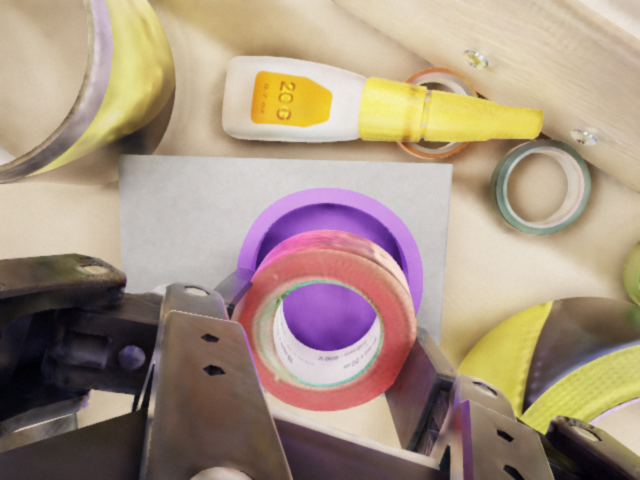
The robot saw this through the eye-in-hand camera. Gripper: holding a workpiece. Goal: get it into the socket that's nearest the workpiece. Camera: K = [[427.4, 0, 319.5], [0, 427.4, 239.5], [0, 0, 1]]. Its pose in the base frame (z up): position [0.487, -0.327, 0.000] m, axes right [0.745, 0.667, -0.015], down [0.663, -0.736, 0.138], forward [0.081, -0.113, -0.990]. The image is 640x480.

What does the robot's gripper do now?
Tilt the workpiece's back end 4° right and 11° toward the top of the picture, pivoting on its leading end. Shift the workpiece 4 mm toward the top of the picture. Then push it straight in.

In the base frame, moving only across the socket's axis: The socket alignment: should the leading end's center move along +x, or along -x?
-x

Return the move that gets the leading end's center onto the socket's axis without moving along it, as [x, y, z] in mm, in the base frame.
[-3.2, 2.8, 0.0]

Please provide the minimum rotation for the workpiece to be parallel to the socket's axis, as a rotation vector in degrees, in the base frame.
[-11, -4, 0]
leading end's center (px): (328, 307)
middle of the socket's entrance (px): (326, 286)
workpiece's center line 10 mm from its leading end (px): (326, 323)
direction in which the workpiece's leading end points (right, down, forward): [0.08, -0.32, 0.94]
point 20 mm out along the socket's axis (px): (326, 303)
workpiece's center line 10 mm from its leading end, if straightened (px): (328, 317)
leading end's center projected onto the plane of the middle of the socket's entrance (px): (328, 298)
